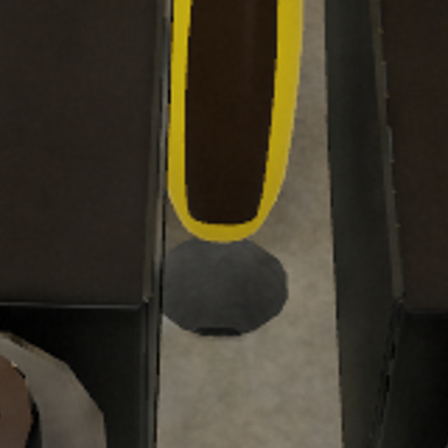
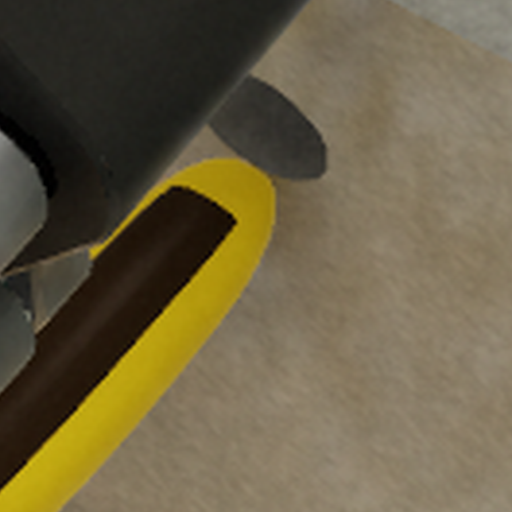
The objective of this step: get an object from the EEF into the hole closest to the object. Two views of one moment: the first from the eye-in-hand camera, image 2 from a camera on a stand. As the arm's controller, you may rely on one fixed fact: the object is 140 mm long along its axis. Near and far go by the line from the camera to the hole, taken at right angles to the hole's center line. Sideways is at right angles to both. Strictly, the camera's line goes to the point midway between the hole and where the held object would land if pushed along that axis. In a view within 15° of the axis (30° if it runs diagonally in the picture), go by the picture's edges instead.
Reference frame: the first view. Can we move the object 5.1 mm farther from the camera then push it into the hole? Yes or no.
No. That move goes the wrong way. Move the object 5.1 mm closer to the camera. Then push it straight in.

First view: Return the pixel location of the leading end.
[220, 230]

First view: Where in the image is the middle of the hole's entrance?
[219, 284]

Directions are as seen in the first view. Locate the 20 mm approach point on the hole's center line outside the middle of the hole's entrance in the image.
[224, 142]

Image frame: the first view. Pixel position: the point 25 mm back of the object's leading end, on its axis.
[230, 42]

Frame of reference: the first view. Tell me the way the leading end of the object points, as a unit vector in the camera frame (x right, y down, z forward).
[-0.02, 0.78, 0.62]

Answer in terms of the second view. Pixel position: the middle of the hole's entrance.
[258, 123]

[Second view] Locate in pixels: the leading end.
[251, 174]

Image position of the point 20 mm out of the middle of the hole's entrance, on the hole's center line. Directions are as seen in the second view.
[100, 303]

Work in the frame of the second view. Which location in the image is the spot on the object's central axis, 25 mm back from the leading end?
[51, 403]

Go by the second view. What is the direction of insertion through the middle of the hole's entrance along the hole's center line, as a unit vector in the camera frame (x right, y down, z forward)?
[0.60, -0.65, 0.47]

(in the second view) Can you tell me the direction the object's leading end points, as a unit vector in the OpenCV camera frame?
[0.60, -0.66, 0.45]

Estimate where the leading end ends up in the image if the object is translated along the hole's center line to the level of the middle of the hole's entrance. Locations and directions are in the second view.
[258, 166]

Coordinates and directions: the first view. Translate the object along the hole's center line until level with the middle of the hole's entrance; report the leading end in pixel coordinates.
[220, 236]
